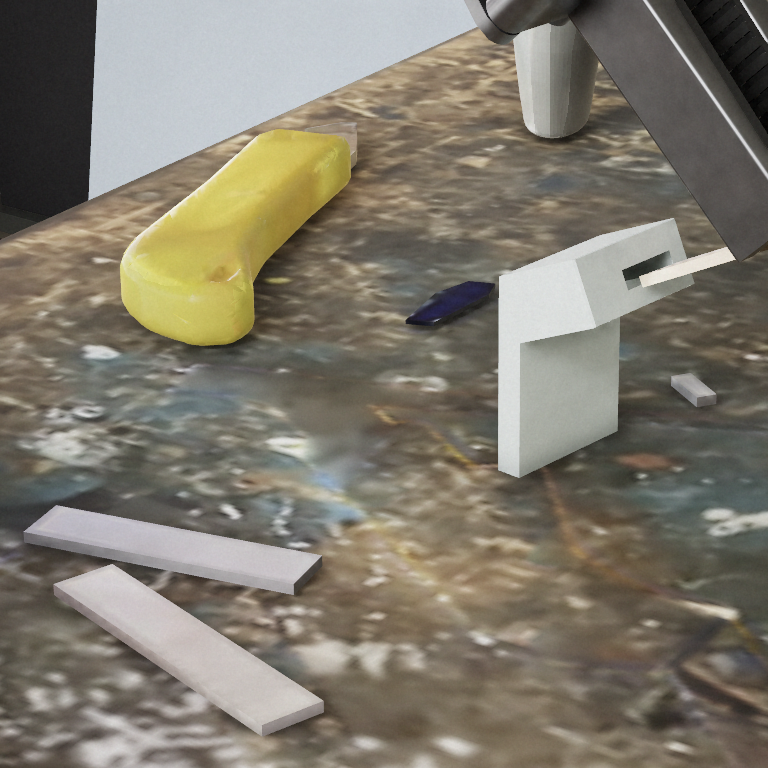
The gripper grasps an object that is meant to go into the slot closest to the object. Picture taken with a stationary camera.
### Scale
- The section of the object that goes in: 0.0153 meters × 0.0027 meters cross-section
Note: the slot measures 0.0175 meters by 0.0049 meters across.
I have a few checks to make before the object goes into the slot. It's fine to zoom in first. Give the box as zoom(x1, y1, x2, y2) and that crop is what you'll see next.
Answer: zoom(560, 190, 760, 390)
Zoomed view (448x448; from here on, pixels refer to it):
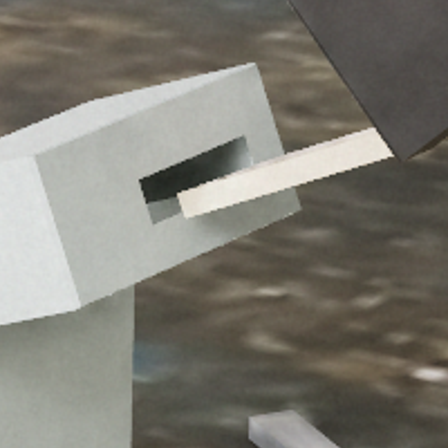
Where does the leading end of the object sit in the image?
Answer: [227, 188]
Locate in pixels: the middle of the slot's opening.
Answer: [198, 179]
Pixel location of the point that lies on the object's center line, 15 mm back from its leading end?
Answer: [331, 157]
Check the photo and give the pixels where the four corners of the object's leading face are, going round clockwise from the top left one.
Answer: [177, 193], [268, 159], [276, 184], [185, 218]
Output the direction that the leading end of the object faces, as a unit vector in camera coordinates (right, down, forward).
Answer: [-0.64, 0.19, 0.74]
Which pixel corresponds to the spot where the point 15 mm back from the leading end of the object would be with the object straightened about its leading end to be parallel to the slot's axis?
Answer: [333, 166]
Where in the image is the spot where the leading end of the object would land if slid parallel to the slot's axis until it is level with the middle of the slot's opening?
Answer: [215, 191]
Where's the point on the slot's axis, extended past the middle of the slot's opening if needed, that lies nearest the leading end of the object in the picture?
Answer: [210, 176]
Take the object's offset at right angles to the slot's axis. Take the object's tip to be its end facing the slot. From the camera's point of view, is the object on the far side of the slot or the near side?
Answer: The far side
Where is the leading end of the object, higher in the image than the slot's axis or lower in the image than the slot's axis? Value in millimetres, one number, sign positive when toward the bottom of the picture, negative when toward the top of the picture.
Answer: 1.6
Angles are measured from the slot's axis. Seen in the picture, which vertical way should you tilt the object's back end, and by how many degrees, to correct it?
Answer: Down, 3.5°
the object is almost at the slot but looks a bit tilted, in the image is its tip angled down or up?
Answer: its tip is angled down.
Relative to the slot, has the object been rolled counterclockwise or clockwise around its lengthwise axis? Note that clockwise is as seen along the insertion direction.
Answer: Clockwise
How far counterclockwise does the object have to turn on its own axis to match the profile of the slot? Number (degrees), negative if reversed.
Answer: 2.0
